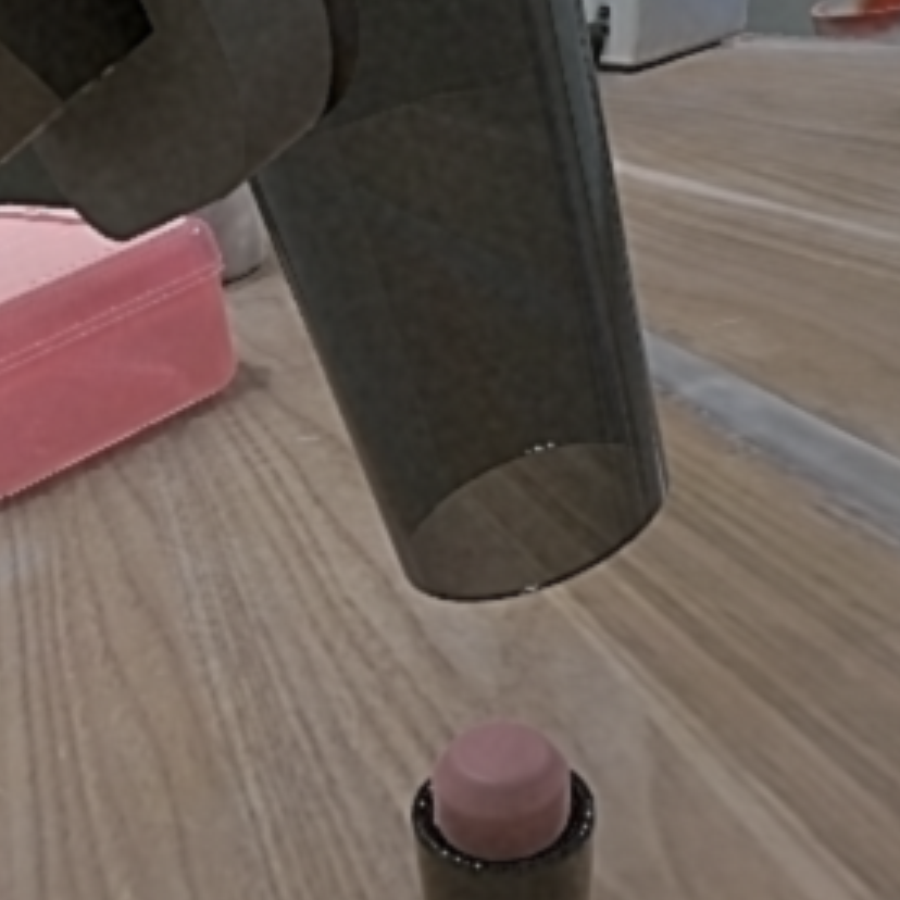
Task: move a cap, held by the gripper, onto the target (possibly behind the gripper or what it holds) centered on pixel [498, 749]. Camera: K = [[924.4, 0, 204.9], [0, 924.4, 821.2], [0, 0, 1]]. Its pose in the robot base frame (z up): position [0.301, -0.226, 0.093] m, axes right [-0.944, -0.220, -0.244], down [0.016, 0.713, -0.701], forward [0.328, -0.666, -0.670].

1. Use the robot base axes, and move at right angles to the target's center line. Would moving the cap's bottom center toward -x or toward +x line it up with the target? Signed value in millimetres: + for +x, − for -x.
2.5

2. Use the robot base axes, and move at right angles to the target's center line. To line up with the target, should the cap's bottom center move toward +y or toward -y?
+y

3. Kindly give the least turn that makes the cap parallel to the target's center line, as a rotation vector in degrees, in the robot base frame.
[3, -13, 0]

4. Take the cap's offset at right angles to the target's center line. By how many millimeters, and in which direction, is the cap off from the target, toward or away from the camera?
2.4 mm away from the camera

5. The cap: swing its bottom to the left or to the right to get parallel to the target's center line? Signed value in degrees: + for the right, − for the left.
-13

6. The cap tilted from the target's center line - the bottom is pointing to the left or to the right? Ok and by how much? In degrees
right, 13°

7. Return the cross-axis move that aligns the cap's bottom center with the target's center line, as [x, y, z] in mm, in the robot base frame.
[2.5, 2.4, 0.0]

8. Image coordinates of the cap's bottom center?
[526, 518]

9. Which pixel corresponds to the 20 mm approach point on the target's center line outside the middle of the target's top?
[489, 536]

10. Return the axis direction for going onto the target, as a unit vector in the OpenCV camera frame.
[0.24, 0.70, 0.67]

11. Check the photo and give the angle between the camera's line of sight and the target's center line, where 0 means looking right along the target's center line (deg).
49°
